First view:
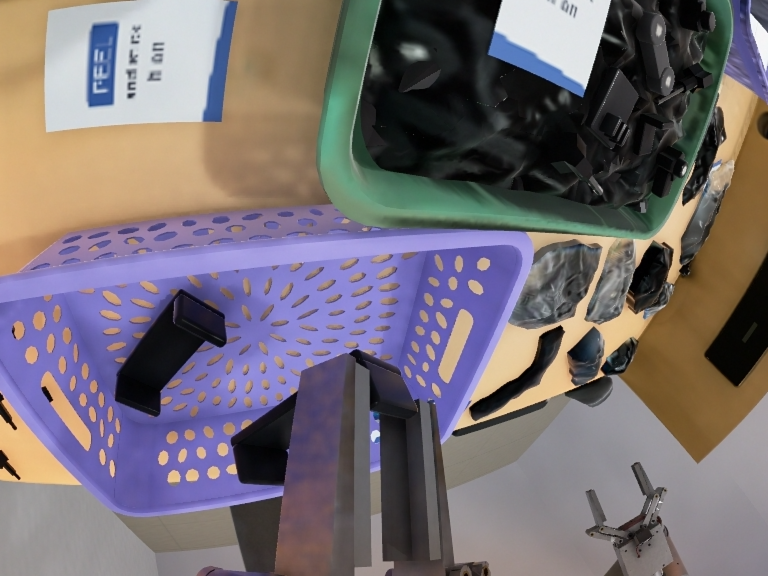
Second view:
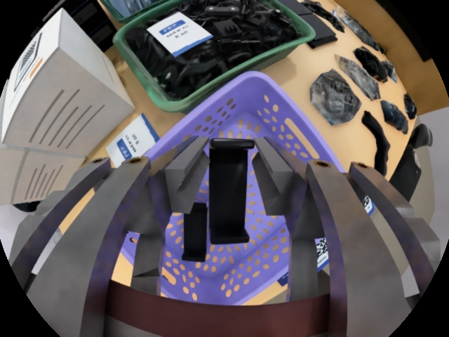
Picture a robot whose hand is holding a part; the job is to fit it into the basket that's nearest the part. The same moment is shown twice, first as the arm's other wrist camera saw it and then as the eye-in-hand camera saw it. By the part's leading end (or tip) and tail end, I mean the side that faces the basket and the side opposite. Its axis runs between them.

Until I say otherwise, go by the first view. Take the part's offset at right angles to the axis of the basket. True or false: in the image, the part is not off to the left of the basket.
True
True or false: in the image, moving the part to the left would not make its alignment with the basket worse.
True
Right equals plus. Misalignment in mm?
15.4 mm
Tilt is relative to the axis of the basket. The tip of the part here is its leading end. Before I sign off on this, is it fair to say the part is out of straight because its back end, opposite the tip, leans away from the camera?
Yes
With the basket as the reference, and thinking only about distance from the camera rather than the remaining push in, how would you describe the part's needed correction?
Further from the camera
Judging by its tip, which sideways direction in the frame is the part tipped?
Right
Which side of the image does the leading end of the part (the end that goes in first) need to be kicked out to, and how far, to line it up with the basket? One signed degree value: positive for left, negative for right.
2°
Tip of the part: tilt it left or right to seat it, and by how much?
Left by 2°
